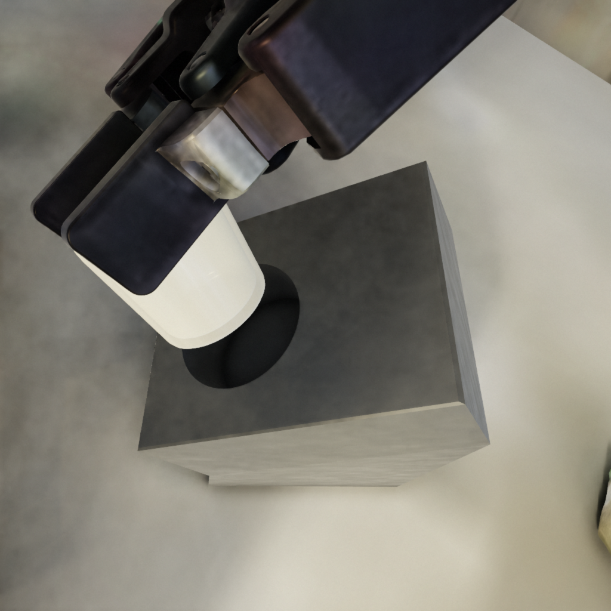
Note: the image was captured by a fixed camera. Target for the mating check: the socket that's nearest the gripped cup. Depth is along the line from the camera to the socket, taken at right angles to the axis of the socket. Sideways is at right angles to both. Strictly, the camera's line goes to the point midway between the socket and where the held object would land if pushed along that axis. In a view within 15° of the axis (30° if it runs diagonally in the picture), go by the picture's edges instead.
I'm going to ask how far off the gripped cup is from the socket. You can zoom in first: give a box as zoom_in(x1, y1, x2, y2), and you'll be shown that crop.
zoom_in(130, 210, 350, 430)
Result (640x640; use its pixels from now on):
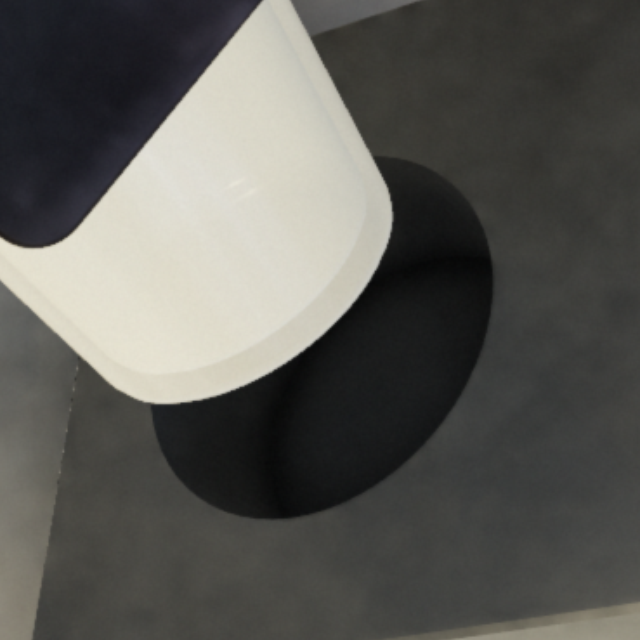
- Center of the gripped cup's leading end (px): (256, 290)
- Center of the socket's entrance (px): (314, 327)
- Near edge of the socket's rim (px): (439, 427)
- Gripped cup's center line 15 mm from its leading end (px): (173, 180)
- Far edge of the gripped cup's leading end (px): (192, 249)
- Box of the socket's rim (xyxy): [151, 156, 492, 519]
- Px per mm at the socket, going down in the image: 9.8
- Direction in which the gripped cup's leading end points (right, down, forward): [0.44, 0.71, 0.55]
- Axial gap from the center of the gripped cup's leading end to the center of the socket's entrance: 5.8 mm
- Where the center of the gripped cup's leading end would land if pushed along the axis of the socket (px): (287, 315)
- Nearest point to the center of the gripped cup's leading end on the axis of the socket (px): (283, 302)
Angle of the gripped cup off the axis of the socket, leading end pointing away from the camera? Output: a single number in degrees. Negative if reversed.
-15
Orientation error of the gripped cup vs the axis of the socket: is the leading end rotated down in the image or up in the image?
Down
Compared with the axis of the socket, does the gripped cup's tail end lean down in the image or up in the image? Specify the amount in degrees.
Up, 13 deg
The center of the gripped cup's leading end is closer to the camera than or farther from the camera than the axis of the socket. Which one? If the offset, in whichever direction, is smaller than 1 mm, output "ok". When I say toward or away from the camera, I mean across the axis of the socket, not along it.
Farther
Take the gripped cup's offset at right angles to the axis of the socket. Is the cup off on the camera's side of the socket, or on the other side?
the other side
